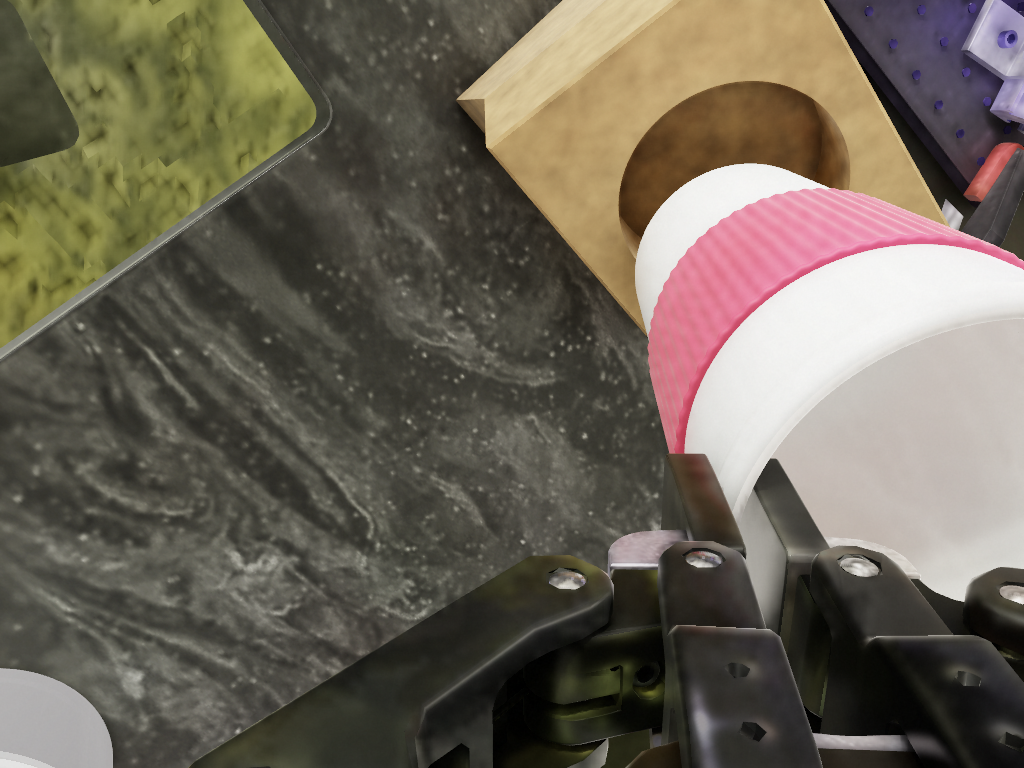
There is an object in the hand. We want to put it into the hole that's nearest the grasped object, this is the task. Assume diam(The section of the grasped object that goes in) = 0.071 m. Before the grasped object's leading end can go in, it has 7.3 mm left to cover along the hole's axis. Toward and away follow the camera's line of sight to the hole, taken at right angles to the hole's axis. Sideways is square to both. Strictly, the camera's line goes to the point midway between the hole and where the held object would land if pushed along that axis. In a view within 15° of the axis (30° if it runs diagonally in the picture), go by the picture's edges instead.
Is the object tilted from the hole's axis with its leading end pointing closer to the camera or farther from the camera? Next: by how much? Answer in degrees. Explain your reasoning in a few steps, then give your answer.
If it were straight, the object would be seen about 32° from end-on
It's seen about 23° from end-on
Its rear end leans 32 - 23 = 9° closer to the camera, so its leading end points farther from the camera
=> 9° farther
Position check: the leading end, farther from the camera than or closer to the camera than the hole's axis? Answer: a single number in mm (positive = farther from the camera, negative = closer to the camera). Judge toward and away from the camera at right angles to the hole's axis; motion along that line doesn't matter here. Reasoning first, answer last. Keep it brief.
Leading end at [737, 266], hole at [733, 196]
Gap along the axis ≈ 7.3 mm
Pushed straight in, it lands at [731, 256]
Its miss has a component of 51.8 px farther from the camera
Scale that way ≈ 2.66 px/mm
Offset = 51.8 / 2.66 = 19.5 mm
=> 19.5
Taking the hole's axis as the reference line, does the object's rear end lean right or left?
Right
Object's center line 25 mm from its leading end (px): [758, 291]
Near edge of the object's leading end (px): [689, 180]
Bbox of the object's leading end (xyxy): [635, 163, 839, 361]
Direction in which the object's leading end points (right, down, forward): [-0.03, -0.41, 0.91]
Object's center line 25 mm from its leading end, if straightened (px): [756, 306]
